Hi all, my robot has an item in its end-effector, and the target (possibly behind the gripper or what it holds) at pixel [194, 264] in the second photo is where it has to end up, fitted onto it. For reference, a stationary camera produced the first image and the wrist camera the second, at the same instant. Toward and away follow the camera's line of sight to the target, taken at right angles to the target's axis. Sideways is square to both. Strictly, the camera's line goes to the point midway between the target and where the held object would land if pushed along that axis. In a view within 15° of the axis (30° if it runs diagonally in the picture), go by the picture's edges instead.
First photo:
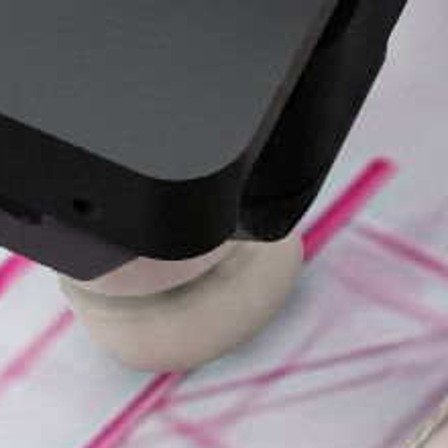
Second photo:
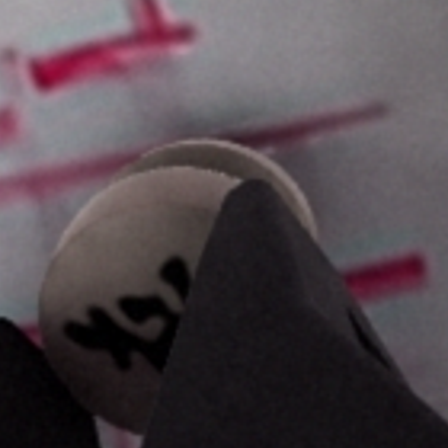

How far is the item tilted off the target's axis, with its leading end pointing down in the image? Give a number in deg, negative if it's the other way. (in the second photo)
-17
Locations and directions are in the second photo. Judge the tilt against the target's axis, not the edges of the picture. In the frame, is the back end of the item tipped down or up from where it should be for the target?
down
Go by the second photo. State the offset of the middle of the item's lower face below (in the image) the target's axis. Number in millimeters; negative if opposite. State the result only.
1.1
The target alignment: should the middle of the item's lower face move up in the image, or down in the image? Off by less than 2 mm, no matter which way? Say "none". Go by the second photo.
none
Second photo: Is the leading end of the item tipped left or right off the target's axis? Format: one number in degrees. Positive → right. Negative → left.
-3
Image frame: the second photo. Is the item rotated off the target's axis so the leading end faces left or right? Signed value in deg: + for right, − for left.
-3
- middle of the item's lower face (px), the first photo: (142, 196)
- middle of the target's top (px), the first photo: (160, 224)
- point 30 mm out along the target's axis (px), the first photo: (43, 32)
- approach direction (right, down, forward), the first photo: [0.35, 0.64, 0.68]
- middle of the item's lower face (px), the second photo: (183, 283)
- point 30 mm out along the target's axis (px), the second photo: (134, 324)
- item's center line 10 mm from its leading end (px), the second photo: (172, 331)
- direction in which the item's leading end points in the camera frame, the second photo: [0.18, -0.27, 0.95]
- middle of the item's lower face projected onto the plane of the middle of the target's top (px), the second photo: (192, 274)
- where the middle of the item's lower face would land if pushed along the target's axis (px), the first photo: (163, 230)
